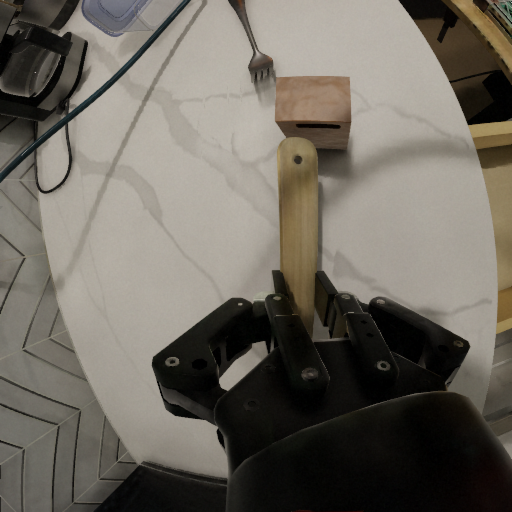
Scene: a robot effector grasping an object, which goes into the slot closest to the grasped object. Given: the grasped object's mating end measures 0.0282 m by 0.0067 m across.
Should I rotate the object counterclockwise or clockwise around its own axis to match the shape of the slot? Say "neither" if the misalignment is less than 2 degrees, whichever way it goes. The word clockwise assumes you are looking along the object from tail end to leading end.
counterclockwise
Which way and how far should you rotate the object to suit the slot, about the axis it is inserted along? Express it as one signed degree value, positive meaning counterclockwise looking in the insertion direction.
+19°
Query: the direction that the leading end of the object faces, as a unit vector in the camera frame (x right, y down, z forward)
[0.01, -1.00, -0.05]
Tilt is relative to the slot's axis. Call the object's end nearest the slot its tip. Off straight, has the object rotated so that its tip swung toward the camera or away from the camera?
Away from the camera
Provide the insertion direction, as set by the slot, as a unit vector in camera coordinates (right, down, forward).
[0.05, -0.98, -0.17]
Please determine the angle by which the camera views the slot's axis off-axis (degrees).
70
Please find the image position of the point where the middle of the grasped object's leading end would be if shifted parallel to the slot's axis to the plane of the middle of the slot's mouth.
(296, 129)
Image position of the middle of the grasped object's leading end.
(296, 137)
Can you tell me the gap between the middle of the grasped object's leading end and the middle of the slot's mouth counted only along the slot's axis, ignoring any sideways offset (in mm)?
6.4
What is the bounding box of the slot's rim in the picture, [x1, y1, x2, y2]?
[295, 123, 340, 128]
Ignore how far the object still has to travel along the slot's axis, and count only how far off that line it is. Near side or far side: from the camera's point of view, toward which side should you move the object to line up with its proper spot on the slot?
Near side
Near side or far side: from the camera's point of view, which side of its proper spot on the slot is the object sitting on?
Far side
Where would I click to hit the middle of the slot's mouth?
(318, 125)
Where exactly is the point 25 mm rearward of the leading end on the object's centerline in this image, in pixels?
(297, 171)
